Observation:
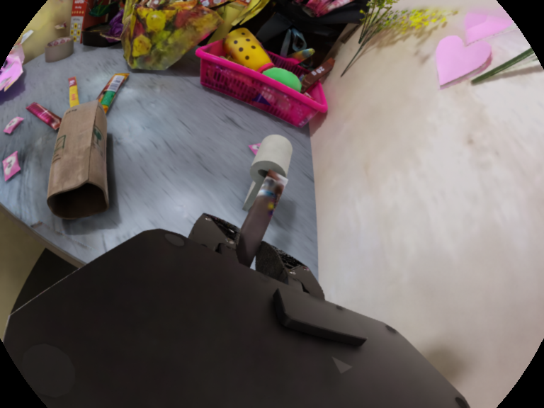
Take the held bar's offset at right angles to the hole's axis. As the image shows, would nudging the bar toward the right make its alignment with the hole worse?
Yes

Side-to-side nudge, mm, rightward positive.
-11 mm

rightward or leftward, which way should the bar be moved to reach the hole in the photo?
leftward

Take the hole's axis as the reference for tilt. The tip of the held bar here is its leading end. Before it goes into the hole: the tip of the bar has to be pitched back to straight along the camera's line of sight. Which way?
Away from the lens

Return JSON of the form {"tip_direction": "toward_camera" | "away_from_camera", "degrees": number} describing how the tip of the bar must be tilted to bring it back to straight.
{"tip_direction": "away_from_camera", "degrees": 12}

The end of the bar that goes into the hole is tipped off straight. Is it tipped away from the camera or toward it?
toward

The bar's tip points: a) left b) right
b

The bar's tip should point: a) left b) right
a

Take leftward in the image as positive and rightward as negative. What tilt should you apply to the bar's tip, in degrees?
8°

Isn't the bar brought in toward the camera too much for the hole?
Yes

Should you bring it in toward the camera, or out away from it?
Out away from it
